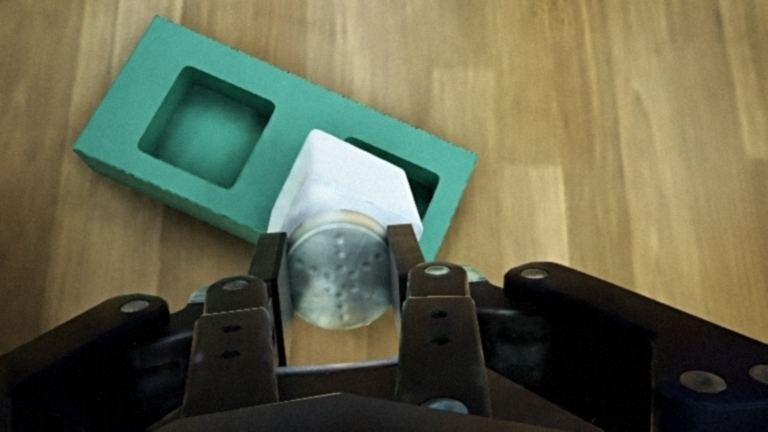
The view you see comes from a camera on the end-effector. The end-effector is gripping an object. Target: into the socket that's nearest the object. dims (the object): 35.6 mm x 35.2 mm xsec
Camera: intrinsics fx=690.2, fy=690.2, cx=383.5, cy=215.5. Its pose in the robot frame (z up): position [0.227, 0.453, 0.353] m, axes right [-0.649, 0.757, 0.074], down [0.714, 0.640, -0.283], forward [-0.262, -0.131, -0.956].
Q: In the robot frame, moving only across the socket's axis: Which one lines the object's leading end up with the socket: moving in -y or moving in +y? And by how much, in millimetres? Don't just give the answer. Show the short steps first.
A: Move right ≈ 12.7 mm, along [-0.57, 0.82, 0.00]
Move away from the camera ≈ 4.1 mm, along [-0.82, -0.57, 0.00]
y: 12.7 × 0.82 + 4.1 × -0.57 = 8.1 mm
So: 8.1 mm +y

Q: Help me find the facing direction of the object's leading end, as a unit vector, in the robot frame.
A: [-0.46, -0.41, -0.79]

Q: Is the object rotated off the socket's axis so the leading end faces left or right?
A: Left

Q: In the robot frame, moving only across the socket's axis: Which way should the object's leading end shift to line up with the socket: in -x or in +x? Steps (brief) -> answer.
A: Move right ≈ 12.7 mm, along [-0.57, 0.82, 0.00]
Move away from the camera ≈ 4.1 mm, along [-0.82, -0.57, 0.00]
x: 12.7 × -0.57 + 4.1 × -0.82 = -10.6 mm
So: -x

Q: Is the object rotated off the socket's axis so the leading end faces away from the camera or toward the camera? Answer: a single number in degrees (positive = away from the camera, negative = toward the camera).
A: 38

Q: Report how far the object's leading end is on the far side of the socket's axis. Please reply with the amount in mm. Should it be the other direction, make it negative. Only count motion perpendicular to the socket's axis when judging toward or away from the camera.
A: -4.1

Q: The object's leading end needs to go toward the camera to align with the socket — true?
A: No

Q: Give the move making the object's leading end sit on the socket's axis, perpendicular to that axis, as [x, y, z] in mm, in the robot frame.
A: [-10.7, 8.0, 0.0]

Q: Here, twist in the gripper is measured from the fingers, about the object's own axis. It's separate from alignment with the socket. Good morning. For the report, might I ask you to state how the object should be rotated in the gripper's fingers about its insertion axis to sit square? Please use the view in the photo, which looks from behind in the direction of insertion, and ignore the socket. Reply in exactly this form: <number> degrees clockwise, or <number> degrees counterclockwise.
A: 30 degrees counterclockwise

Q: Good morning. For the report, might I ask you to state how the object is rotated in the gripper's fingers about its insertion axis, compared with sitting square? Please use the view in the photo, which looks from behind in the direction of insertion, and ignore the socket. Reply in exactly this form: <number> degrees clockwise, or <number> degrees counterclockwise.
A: 30 degrees clockwise

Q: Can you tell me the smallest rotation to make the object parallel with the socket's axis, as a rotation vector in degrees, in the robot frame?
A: [25, -28, 0]

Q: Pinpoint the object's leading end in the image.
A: (338, 192)

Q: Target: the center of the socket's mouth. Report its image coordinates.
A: (373, 199)

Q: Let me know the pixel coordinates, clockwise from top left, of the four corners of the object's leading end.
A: (312, 125), (407, 170), (361, 255), (268, 215)

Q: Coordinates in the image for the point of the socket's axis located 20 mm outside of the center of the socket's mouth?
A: (377, 181)

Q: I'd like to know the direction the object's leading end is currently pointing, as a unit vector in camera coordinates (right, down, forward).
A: [-0.07, -0.37, 0.93]

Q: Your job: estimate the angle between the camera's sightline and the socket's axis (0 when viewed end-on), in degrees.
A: 18

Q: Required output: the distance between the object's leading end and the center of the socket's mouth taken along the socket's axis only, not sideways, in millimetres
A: 15.1

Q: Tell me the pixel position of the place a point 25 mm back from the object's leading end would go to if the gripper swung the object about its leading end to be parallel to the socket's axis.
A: (338, 167)

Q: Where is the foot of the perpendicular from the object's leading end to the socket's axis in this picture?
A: (376, 185)

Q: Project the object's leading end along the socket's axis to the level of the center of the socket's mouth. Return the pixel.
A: (337, 206)
